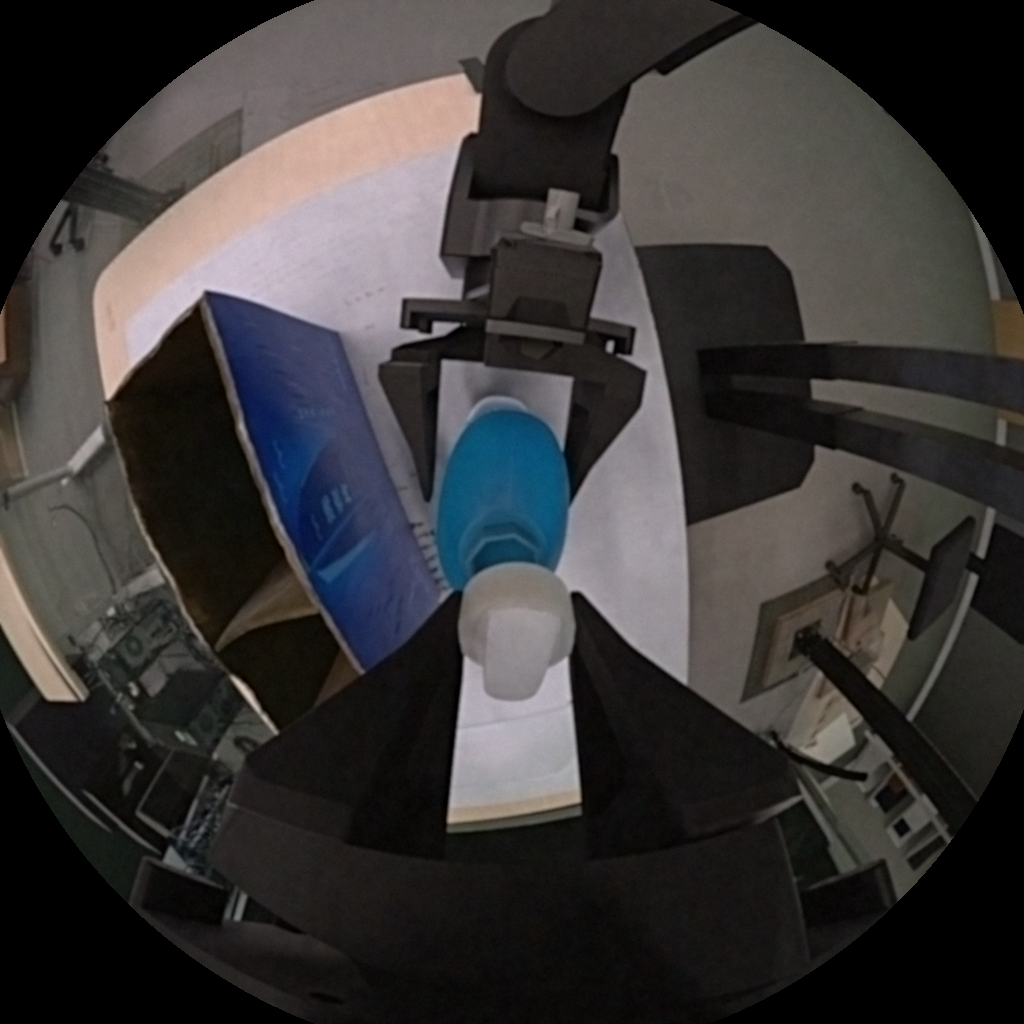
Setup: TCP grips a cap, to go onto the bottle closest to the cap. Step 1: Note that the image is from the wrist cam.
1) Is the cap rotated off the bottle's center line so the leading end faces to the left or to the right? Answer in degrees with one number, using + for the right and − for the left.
4.9
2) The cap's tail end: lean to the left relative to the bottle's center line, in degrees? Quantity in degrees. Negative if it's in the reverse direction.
4.9
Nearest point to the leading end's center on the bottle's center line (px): (507, 596)
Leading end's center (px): (516, 603)
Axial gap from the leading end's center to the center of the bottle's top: 16.5 mm
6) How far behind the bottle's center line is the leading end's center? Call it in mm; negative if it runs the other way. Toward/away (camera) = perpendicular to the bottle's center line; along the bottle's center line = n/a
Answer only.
2.9
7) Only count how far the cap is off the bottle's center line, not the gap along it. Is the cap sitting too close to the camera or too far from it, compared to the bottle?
Too far
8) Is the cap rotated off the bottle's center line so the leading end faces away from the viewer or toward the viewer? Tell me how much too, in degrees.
11.5° toward
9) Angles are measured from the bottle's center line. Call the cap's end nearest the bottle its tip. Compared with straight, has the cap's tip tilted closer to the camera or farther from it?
Closer to the camera.
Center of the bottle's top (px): (505, 570)
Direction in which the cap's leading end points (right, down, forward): [0.01, -0.52, 0.86]
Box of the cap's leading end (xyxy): [462, 562, 570, 638]
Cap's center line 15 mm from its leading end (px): (516, 643)
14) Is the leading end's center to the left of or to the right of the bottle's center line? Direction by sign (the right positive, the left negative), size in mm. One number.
2.3
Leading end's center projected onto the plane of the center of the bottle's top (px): (512, 576)
